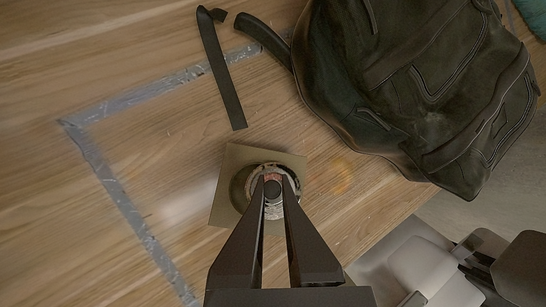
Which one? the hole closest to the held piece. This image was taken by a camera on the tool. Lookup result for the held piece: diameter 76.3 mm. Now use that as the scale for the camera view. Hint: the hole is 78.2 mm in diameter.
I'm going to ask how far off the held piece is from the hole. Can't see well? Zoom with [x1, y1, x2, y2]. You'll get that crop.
[200, 110, 350, 260]
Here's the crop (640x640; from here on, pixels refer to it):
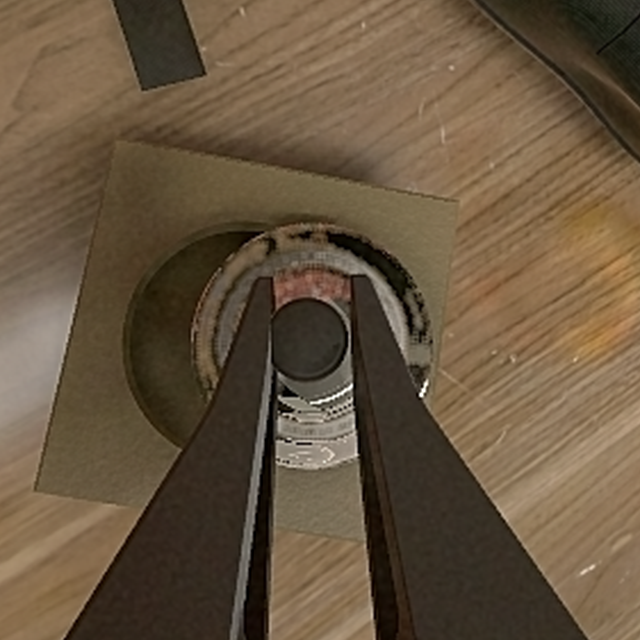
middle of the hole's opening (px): (244, 339)
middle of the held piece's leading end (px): (312, 342)
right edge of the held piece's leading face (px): (432, 342)
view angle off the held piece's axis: 1°
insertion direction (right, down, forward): [-0.10, 0.21, 0.97]
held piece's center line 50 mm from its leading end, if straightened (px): (332, 339)
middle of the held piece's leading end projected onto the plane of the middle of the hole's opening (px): (309, 342)
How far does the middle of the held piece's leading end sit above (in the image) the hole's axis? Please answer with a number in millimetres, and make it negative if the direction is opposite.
-1.1
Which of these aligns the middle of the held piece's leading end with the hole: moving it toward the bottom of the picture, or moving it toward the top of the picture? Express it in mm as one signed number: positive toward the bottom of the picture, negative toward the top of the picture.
-1.1
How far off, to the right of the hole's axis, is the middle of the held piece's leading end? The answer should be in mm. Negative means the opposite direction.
21.2
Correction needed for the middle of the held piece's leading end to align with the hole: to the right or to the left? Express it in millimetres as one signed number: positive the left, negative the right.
21.2
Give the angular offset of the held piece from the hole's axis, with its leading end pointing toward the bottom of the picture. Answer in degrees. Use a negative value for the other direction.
-1
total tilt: 7°
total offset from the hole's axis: 21.3 mm
